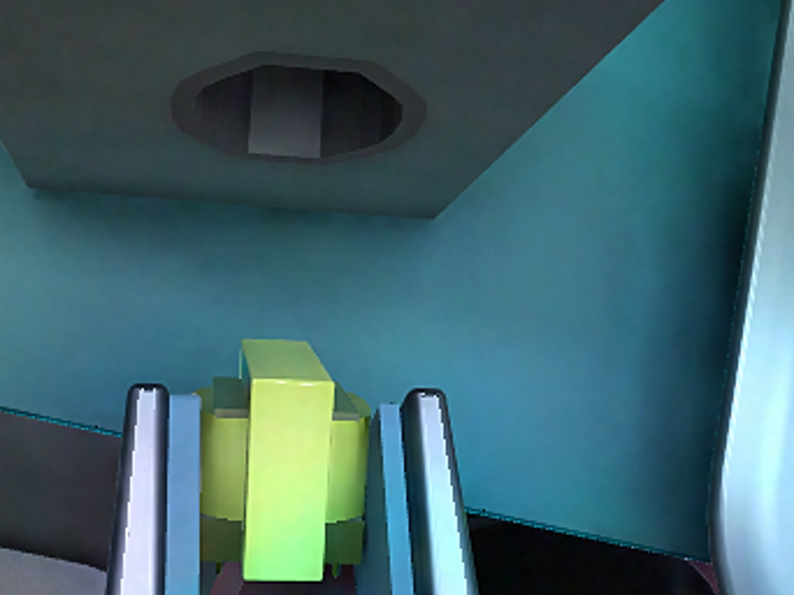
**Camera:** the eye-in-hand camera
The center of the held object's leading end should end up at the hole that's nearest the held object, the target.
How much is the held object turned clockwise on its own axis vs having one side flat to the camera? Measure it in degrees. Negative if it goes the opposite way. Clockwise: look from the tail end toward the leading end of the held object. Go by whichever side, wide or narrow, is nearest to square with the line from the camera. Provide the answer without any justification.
5
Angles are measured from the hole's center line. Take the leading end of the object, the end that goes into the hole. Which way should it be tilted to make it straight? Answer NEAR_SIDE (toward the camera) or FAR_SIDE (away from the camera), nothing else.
FAR_SIDE
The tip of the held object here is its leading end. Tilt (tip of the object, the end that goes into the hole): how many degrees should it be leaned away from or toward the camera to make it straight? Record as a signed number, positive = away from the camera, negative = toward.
15°
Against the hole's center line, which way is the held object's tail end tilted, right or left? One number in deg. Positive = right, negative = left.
0
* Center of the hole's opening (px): x=296, y=117
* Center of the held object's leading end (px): x=282, y=357
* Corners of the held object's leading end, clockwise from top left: x=240, y=337, x=307, y=340, x=335, y=381, x=251, y=378
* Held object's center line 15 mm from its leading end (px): x=276, y=492
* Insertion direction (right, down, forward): [0.06, -1.00, 0.02]
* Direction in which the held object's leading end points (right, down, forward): [0.05, -0.97, -0.24]
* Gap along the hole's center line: 26.5 mm
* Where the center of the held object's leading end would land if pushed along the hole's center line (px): x=296, y=110
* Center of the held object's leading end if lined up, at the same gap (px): x=283, y=359
